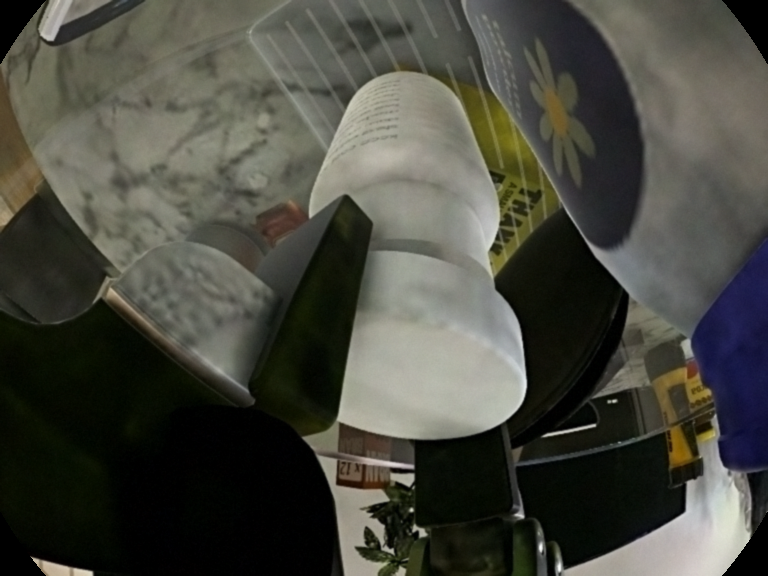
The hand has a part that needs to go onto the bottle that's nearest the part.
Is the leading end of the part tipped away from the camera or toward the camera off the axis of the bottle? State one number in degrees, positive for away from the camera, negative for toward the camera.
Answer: 10

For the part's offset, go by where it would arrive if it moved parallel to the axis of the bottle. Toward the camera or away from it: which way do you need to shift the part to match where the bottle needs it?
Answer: Away

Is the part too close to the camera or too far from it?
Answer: Too close

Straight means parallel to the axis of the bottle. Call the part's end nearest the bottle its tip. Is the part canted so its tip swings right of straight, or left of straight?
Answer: Right

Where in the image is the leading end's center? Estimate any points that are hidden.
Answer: (400, 345)

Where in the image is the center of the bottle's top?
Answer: (403, 304)

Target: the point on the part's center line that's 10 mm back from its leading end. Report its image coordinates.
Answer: (390, 390)

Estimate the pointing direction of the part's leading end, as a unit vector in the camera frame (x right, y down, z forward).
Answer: [0.20, -0.69, 0.70]

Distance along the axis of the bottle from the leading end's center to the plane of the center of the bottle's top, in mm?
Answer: 11.0 mm

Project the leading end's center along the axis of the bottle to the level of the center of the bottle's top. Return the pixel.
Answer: (402, 299)

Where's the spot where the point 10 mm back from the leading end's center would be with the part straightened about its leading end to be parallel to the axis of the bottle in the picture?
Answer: (398, 394)
